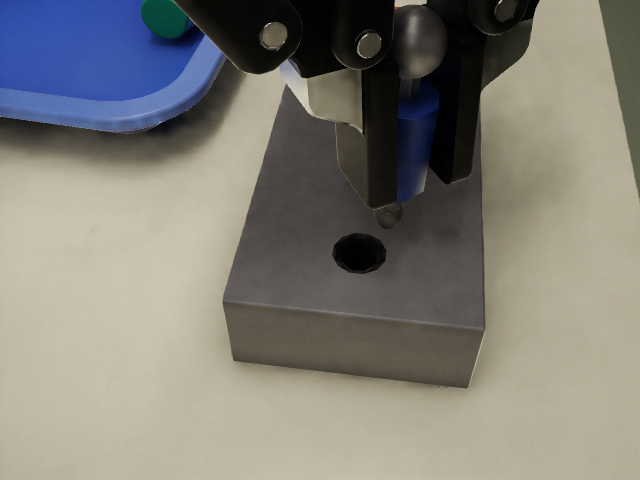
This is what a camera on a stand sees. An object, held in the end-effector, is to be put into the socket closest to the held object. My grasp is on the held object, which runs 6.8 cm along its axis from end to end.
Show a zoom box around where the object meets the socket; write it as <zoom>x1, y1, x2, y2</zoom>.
<zoom>270, 120, 450, 300</zoom>
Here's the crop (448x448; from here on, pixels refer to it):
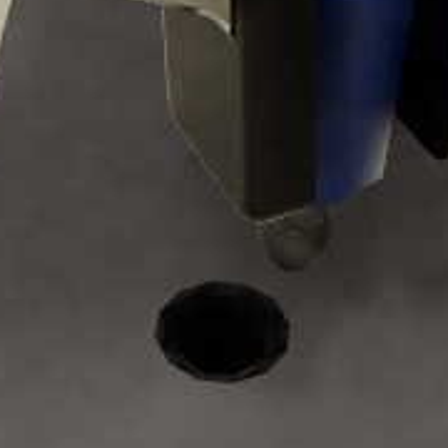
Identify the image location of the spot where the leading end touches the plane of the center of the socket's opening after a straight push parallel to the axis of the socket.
(287, 301)
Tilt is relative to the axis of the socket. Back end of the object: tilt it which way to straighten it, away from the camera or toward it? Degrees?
Away from the camera, 4°
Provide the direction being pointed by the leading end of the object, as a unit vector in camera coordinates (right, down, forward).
[-0.01, 0.61, 0.79]
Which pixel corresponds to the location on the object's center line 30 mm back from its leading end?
(317, 63)
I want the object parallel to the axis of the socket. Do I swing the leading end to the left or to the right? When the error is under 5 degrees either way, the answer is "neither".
neither
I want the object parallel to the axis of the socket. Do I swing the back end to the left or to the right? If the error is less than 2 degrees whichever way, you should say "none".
none
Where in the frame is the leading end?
(291, 256)
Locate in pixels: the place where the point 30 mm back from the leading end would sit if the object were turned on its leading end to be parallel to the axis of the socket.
(311, 46)
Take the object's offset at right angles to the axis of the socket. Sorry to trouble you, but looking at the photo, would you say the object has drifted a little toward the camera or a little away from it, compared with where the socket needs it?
away
